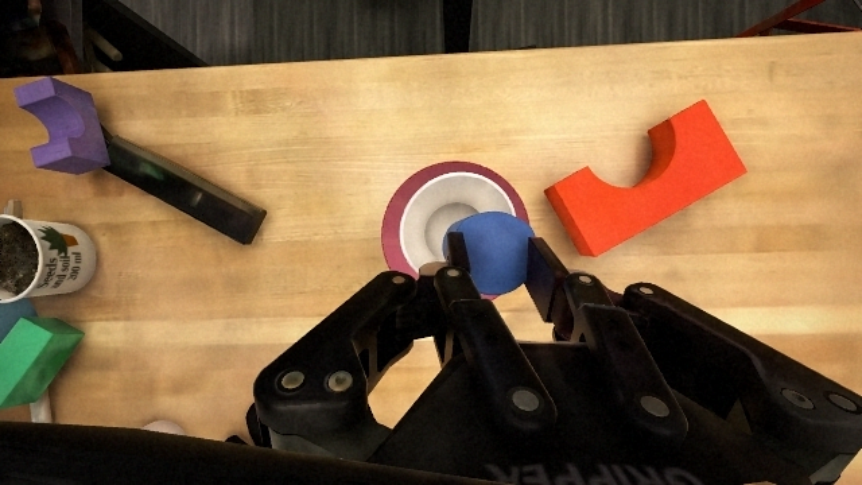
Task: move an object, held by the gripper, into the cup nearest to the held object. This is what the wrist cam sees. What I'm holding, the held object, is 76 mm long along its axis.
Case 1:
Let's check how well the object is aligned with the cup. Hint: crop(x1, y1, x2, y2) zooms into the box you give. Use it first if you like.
crop(370, 140, 620, 390)
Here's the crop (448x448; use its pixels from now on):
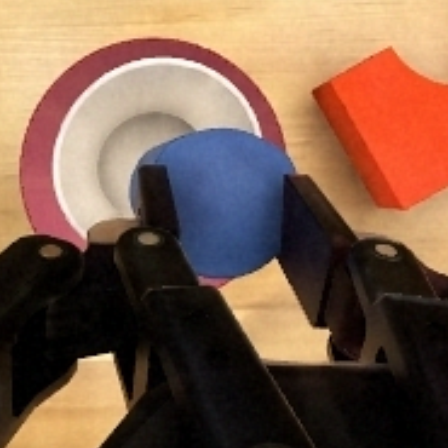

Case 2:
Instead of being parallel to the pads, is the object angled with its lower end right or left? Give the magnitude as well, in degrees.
0 degrees

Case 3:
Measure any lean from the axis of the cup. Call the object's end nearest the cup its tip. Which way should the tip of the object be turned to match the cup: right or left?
Right

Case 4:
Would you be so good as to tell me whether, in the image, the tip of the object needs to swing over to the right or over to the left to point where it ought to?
It needs to swing 5° over to the right.

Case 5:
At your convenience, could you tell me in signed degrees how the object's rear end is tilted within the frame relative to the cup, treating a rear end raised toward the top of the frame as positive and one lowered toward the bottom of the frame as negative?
-2°

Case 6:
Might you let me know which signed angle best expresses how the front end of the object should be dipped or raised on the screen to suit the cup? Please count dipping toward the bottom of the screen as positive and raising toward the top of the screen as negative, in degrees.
+2°

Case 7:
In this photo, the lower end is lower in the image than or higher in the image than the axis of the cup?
lower

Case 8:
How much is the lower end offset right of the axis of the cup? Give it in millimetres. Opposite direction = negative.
10

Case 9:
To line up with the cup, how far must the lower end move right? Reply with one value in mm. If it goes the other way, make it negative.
-10

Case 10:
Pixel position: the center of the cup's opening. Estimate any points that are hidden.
(156, 161)

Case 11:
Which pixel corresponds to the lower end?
(183, 191)

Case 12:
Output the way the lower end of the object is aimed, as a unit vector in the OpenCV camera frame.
[-0.04, -0.03, 1.00]

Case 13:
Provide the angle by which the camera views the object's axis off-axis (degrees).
9

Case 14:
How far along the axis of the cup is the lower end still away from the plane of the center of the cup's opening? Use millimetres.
Can't tell exactly from nearly end-on: roughly 0 to 15 mm. A look from the side would help.

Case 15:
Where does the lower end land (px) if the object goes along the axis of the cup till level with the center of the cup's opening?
(182, 191)

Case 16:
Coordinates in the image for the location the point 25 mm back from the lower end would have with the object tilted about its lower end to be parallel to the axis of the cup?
(188, 192)

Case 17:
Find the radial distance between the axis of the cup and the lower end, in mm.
15

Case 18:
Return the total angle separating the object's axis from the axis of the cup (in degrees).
5
